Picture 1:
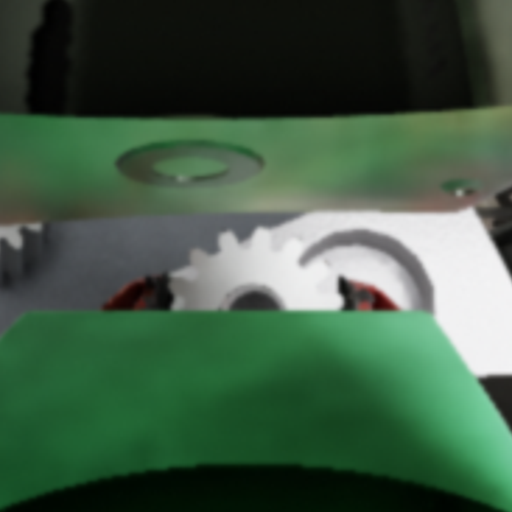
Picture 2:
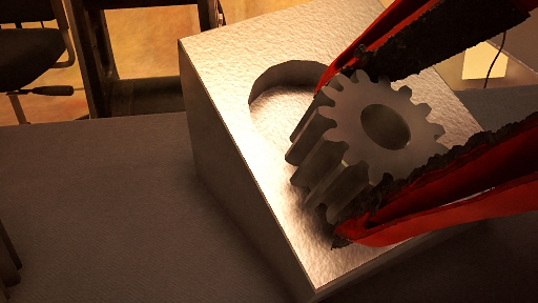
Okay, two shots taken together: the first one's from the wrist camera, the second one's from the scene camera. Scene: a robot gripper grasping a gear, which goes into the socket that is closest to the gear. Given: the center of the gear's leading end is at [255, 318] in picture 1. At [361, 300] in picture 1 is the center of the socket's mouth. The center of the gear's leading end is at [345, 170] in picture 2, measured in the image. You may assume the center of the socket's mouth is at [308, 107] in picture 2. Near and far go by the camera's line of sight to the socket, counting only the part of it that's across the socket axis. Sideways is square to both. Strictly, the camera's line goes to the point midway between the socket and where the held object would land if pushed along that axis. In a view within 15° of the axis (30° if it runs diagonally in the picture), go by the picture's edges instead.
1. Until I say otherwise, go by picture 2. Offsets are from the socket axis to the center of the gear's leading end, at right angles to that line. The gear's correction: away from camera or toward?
Away from the camera.

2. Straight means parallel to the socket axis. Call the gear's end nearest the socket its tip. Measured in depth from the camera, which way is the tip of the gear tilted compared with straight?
Toward the camera

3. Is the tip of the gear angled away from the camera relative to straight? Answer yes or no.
no

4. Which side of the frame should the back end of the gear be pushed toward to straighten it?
Left

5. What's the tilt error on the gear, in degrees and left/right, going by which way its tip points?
8° left

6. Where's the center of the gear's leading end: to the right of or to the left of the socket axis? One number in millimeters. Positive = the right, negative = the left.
21
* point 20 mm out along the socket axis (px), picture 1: [371, 282]
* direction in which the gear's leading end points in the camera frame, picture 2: [-0.32, 0.53, 0.79]
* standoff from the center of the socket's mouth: 9 mm
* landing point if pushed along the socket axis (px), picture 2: [338, 182]
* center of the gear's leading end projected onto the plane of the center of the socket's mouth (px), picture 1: [257, 324]
